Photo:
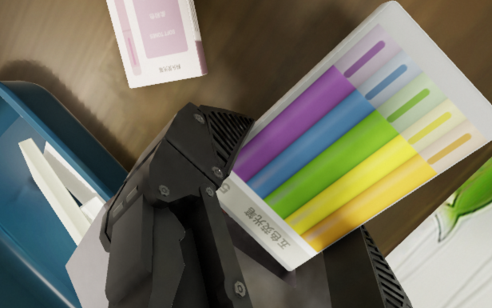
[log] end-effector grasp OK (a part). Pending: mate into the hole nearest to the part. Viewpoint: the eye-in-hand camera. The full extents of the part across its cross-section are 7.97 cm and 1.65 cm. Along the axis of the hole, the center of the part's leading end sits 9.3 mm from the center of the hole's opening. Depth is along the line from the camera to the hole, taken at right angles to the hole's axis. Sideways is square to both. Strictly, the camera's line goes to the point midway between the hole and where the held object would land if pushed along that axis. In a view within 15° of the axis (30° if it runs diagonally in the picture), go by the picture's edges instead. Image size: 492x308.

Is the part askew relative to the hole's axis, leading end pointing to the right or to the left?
left

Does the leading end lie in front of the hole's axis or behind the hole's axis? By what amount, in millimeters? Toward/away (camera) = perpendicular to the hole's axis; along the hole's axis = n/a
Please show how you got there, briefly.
Leading end at (244, 221), hole at (240, 236)
Gap along the axis ≈ 9.3 mm
Pushed straight in, it lands at (235, 231)
Its miss has a component of 0.1 px away from the viewer
Scale that way ≈ 0.91 px/mm
Offset = 0.1 / 0.91 = 0.1 mm
Final answer: 0.1 mm behind

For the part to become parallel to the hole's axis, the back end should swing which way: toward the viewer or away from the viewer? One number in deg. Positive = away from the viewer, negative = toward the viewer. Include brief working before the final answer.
Leading end at (244, 221)
50 mm back along its center line: (305, 173)
If it were straight, that would be at (295, 162)
The difference has a component of 0.1 px toward the viewer
At about 0.5 px/mm, that's 0.1 / 0.5 = 0.2 mm
Its back end leans asin(0.2 / 50) = 0° that way
Final answer: 0
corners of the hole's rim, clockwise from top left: (190, 188), (295, 263), (296, 290), (178, 206)
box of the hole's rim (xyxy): [178, 188, 296, 290]
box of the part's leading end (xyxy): [194, 172, 289, 274]
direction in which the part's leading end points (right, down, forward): [-0.68, 0.65, 0.33]
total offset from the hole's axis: 4.0 mm
